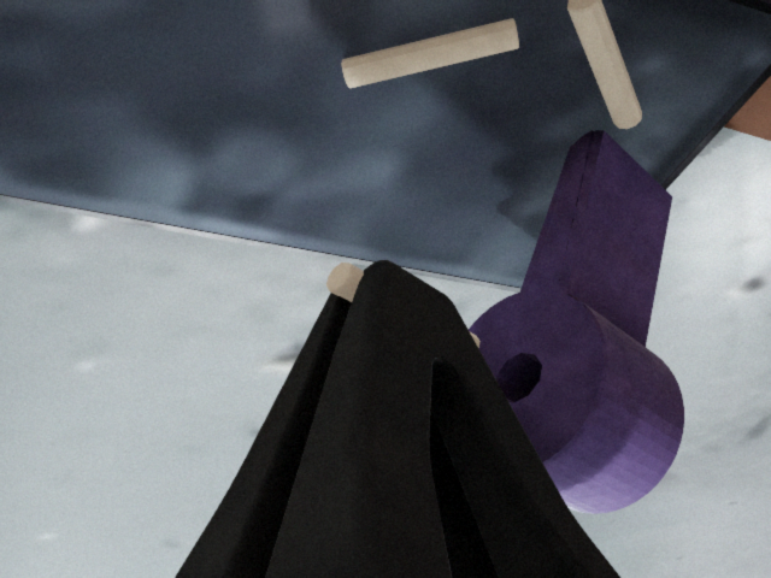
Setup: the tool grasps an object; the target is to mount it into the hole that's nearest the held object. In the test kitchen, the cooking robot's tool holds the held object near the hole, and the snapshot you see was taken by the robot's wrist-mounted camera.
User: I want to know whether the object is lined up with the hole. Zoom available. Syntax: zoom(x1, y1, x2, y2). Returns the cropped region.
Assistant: zoom(340, 150, 660, 470)
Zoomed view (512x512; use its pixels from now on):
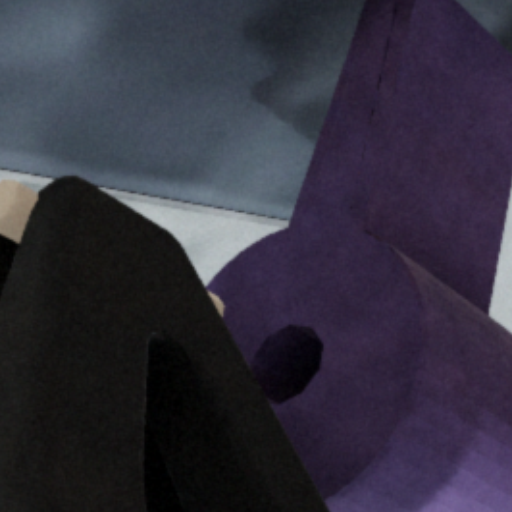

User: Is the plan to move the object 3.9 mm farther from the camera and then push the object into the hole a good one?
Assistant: Yes. It's already straight, so go ahead.
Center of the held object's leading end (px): (205,317)
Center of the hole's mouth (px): (284,364)
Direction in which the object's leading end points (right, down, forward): [0.68, 0.39, 0.62]
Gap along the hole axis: 16.8 mm
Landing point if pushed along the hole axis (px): (311,378)
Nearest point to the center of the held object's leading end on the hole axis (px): (179,303)
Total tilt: 1°
